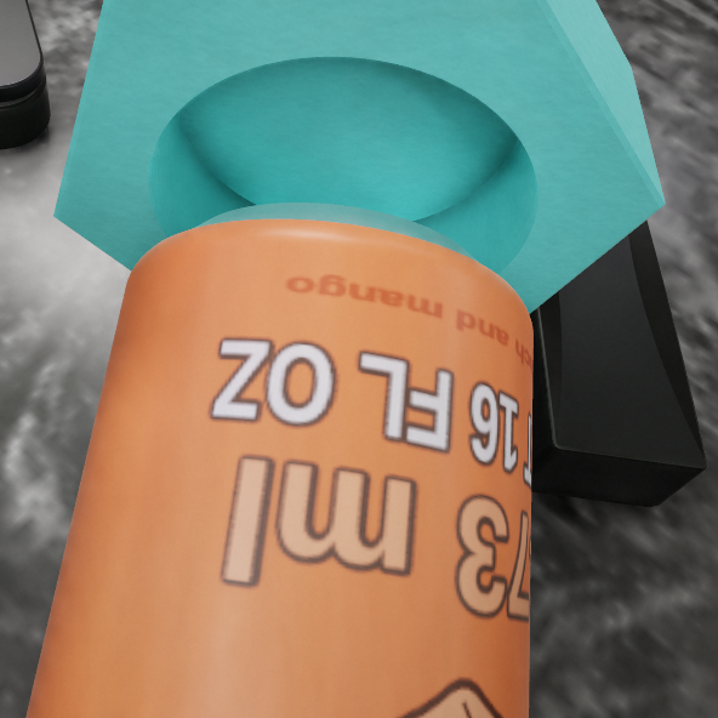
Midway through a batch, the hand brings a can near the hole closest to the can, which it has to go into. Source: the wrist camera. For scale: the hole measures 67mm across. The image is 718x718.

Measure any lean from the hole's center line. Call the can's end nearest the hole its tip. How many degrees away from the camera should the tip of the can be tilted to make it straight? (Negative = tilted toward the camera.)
14°

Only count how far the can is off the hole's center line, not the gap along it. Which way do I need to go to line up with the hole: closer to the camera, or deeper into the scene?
Closer to the camera.

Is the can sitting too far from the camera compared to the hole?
Yes

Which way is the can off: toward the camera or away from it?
Away from the camera, 4 mm.

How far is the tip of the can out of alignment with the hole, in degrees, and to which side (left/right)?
2 degrees, right

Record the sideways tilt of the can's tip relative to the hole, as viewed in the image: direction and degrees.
Right, 2°
